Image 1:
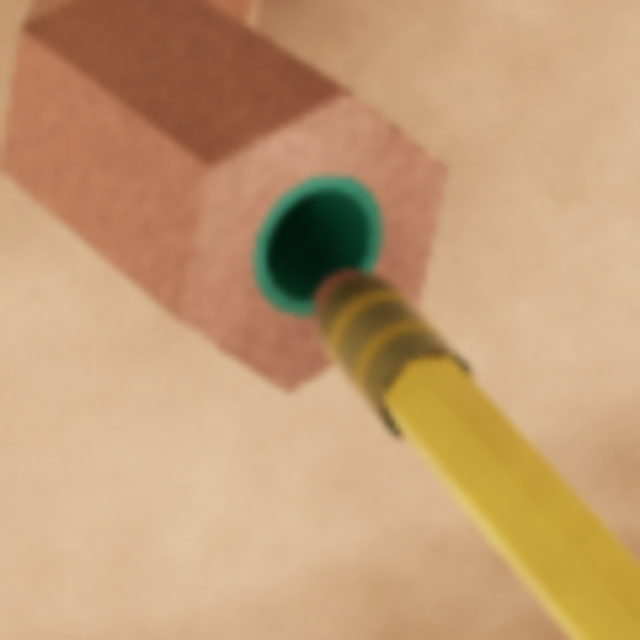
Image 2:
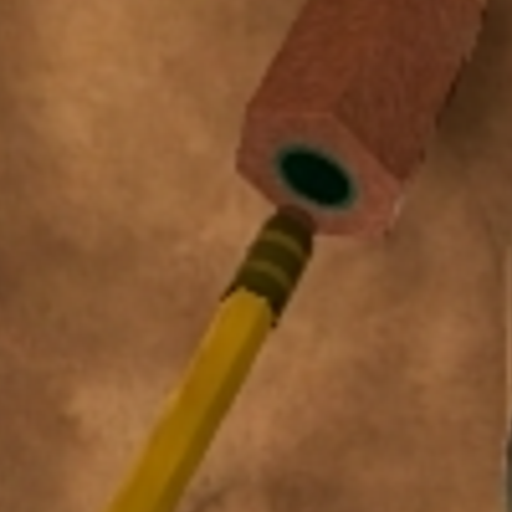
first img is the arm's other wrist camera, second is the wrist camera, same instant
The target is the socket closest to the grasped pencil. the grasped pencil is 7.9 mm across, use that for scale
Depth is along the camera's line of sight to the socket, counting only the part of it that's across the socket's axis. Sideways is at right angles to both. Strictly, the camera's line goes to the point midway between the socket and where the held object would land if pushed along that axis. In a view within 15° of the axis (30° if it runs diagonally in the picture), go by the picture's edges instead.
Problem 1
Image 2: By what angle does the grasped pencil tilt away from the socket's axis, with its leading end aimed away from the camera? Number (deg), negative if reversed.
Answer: +9
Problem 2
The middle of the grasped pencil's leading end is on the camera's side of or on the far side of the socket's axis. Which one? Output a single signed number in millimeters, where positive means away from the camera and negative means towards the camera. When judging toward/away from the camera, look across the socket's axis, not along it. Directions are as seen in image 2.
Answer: -3.2
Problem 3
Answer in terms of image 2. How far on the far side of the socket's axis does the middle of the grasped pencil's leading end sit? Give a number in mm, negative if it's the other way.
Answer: -3.2
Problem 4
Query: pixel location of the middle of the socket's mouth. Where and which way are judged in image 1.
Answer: (318, 245)
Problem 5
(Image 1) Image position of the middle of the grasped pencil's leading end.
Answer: (343, 299)
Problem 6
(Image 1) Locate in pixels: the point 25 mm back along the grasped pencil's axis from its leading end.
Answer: (465, 440)
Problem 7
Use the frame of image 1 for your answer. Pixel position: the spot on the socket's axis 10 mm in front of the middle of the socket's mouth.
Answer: (378, 289)
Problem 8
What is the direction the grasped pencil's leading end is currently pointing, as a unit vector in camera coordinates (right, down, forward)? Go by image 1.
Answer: [-0.36, -0.43, 0.83]
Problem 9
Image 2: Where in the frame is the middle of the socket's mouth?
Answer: (315, 178)
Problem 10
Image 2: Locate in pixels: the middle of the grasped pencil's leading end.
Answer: (297, 219)
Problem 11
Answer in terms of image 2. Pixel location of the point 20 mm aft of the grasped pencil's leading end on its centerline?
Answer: (243, 322)
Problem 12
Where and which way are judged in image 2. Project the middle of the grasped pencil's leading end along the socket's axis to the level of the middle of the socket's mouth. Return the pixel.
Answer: (324, 167)
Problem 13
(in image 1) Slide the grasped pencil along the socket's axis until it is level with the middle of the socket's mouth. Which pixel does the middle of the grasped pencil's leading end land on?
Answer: (285, 255)
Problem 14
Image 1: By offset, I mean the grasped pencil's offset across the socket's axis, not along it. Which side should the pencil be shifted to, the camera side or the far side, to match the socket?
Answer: The far side, 2.3 mm.
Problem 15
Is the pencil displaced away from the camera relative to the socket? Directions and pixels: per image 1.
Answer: No
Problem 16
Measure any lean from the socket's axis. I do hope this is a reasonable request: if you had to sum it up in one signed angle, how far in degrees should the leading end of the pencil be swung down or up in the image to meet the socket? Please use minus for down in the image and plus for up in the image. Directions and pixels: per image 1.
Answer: -7°
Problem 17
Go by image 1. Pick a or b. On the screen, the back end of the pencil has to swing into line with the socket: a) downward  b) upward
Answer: b
